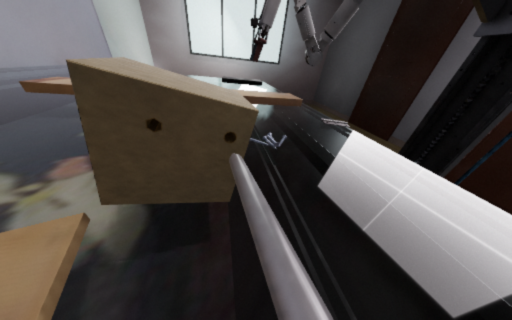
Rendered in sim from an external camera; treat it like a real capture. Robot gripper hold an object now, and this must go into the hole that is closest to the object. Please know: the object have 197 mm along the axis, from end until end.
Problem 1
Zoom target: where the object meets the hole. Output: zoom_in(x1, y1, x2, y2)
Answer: zoom_in(150, 70, 310, 230)
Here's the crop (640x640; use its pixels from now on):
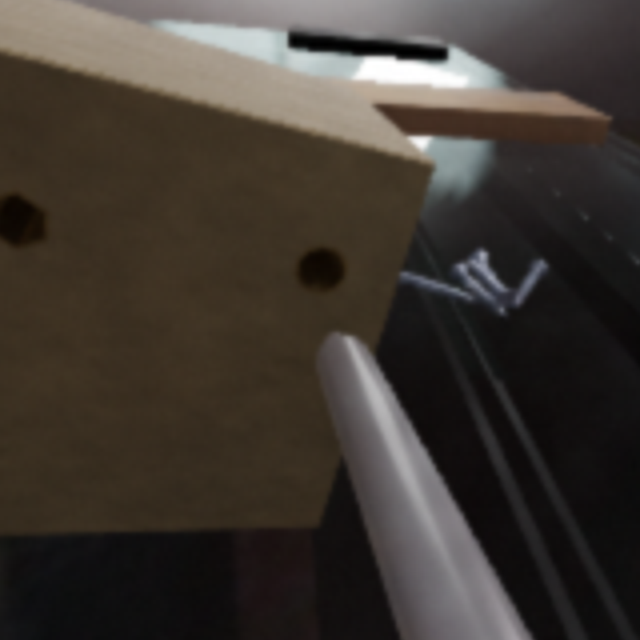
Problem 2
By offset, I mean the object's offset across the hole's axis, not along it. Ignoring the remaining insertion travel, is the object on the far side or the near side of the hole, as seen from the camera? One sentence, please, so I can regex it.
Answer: It is on the near side.
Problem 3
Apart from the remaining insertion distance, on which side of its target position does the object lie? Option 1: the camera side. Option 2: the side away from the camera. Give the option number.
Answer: 1
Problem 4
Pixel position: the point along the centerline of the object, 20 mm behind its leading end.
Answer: [372, 431]
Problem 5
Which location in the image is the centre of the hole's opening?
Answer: [321, 270]
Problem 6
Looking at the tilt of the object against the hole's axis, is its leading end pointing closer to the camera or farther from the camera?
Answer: Farther
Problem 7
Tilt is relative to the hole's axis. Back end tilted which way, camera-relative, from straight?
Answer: Toward the camera.
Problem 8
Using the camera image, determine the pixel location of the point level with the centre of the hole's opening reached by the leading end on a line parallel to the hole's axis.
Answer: [299, 248]
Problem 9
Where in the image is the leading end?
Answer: [334, 341]
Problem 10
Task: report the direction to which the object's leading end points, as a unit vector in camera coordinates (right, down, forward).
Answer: [-0.27, -0.35, 0.89]
